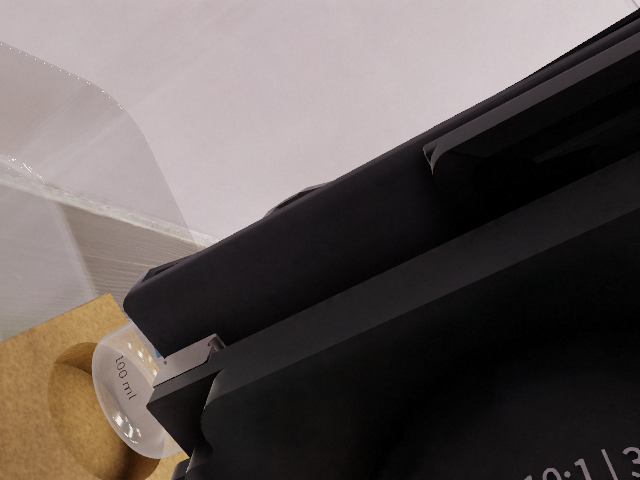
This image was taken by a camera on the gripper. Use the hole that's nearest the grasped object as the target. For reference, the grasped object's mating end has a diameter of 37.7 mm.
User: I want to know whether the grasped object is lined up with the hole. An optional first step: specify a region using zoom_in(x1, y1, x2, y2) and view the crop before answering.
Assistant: zoom_in(0, 260, 220, 480)
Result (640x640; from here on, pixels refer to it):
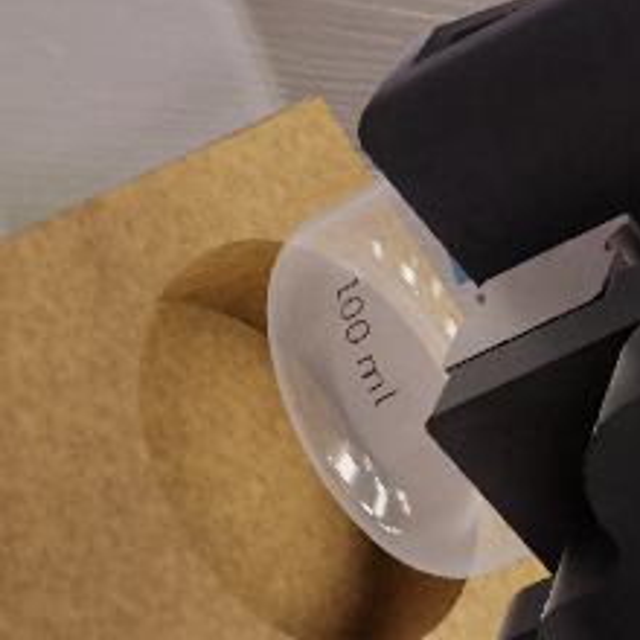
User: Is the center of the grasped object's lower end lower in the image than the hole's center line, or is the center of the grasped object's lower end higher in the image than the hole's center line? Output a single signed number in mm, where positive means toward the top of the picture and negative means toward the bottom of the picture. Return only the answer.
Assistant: 0.0
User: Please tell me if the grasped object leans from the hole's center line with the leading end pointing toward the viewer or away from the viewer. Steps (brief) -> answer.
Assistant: If it were straight, the grasped object would be seen about 53° from end-on
It's seen about 62° from end-on
Its rear end leans 62 - 53 = 9° away from the viewer, so its leading end points toward the viewer
Answer: toward
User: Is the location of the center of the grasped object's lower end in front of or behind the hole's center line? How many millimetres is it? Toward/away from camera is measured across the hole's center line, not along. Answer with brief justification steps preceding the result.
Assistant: Leading end at (387, 399), hole at (323, 437)
Gap along the axis ≈ 9.9 mm
Pushed straight in, it lands at (312, 444)
Its miss has a component of 13.2 px toward the viewer
Scale that way ≈ 7.02 px/mm
Offset = 13.2 / 7.02 = 1.9 mm
Answer: in front, 1.9 mm
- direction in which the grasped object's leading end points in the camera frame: [-0.86, 0.49, 0.13]
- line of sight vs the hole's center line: 51°
